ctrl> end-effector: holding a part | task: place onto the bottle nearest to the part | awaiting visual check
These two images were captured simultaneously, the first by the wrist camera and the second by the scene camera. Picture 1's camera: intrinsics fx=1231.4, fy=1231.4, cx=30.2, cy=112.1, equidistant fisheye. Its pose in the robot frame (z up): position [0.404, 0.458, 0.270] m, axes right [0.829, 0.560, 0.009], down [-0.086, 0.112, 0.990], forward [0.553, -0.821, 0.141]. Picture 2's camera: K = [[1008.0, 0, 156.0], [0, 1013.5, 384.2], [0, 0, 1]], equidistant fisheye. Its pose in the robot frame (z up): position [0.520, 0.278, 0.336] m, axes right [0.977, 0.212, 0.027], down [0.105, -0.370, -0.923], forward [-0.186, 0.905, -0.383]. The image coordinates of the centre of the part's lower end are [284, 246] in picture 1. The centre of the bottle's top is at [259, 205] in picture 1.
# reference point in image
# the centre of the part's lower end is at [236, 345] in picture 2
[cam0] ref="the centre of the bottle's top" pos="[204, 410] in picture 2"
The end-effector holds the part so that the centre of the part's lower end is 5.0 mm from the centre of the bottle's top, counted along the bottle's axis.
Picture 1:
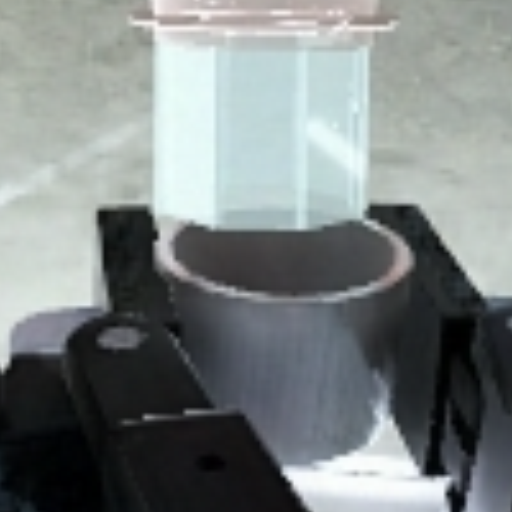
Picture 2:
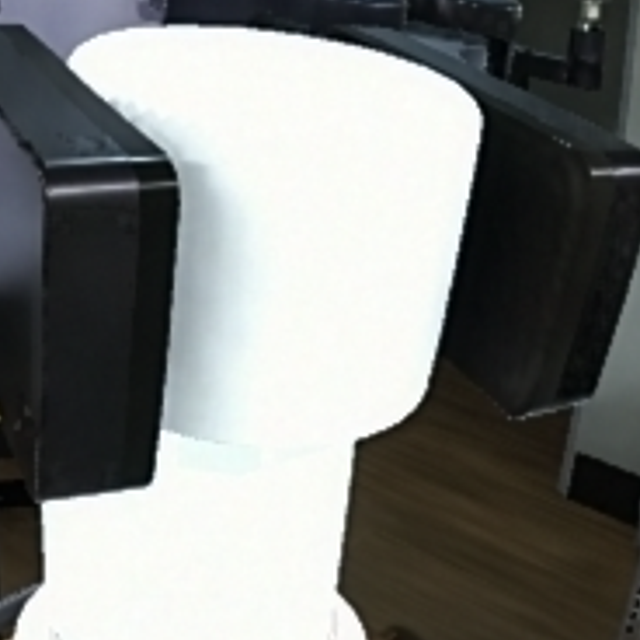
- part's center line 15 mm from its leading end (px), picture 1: [276, 354]
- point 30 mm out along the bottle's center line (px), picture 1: [250, 432]
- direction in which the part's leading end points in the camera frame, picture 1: [-0.01, -0.96, -0.29]
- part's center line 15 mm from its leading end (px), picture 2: [258, 172]
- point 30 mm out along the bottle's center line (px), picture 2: [220, 38]
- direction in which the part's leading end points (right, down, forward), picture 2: [-0.08, 0.86, 0.51]
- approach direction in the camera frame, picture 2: [-0.03, 0.92, 0.38]
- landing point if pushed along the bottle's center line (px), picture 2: [233, 400]
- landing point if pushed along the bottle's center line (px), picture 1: [285, 206]
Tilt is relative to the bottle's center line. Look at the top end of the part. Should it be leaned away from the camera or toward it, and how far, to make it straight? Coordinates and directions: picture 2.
Away from the camera, 7.9 degrees
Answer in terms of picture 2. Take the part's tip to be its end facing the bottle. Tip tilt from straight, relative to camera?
7.9° away from the camera.
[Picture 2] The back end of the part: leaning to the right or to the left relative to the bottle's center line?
right
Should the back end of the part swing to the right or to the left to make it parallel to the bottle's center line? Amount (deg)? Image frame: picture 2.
3.7° left
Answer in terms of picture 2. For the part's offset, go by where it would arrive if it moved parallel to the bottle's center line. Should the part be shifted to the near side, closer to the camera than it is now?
Yes
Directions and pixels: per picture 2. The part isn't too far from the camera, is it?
Yes, it is.
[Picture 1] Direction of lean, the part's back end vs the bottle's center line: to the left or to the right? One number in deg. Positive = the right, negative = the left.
-1.9
